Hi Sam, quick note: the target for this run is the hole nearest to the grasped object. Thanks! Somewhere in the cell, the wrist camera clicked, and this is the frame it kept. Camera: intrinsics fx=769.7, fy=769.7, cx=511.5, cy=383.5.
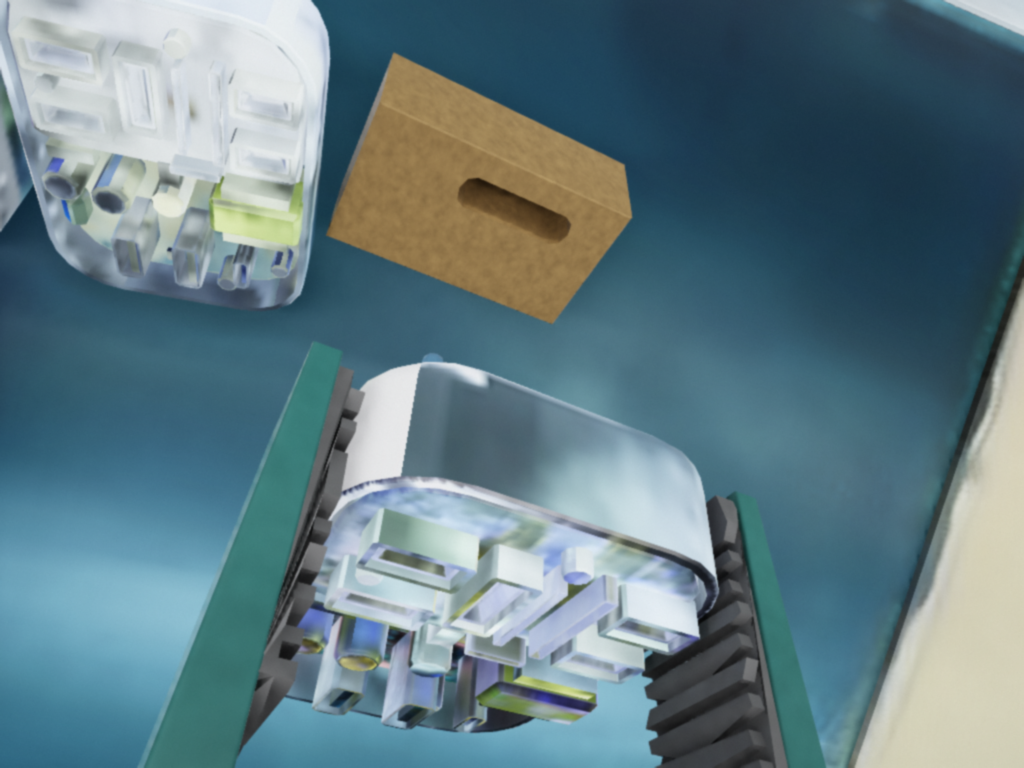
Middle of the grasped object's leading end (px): [474, 372]
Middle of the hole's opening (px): [514, 212]
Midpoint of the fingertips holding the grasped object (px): [519, 474]
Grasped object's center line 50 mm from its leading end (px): [453, 588]
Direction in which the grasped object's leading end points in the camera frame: [0.04, -0.74, 0.67]
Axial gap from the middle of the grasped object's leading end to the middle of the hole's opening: 33.4 mm
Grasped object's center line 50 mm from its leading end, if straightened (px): [459, 587]
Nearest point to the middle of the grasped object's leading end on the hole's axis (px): [512, 311]

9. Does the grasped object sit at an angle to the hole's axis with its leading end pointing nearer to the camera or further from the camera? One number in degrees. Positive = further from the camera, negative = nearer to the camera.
-0.8

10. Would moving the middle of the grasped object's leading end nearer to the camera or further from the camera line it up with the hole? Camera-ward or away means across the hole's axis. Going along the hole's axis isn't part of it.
Nearer

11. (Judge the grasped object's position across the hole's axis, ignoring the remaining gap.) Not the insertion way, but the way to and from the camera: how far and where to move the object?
17.9 mm closer to the camera

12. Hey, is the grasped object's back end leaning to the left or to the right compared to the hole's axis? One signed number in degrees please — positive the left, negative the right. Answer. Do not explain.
1.3

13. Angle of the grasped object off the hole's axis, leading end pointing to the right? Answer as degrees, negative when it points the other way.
1.3

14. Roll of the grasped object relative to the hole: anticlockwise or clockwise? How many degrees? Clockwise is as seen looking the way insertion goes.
Clockwise, 0.8 deg

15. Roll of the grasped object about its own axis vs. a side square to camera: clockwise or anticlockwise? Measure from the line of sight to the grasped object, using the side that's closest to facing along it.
Clockwise
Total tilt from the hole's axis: 1.5 deg
